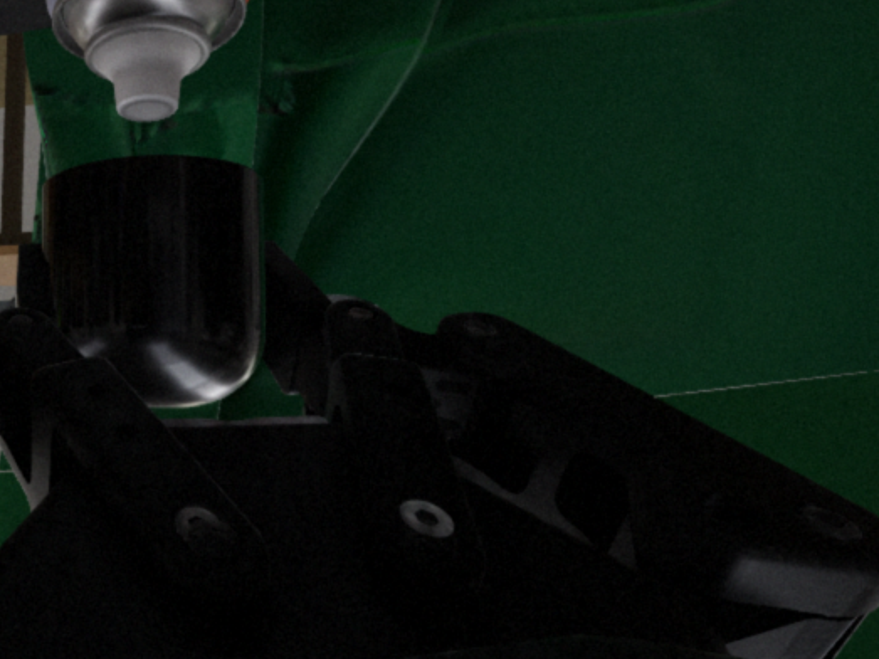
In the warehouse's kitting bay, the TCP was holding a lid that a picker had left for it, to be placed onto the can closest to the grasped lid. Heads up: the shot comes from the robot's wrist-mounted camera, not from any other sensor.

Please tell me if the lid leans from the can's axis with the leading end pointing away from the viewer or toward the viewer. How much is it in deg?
0 deg
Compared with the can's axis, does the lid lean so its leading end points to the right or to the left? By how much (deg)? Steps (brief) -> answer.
Leading end at [149, 189]
50 mm back along its center line: [151, 393]
If it were straight, that would be at [150, 393]
The difference has a component of 0.9 px to the right
At about 4.3 px/mm, that's 0.9 / 4.3 = 0.2 mm
Its tail end leans asin(0.2 / 50) = 0° that way
So: 0 deg
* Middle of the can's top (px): [146, 111]
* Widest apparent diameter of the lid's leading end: 221 px
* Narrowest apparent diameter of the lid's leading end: 61 px
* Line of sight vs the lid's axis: 74 deg
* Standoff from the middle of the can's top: 21.3 mm
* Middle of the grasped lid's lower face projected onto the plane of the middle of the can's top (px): [148, 108]
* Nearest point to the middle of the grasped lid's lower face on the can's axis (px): [147, 191]
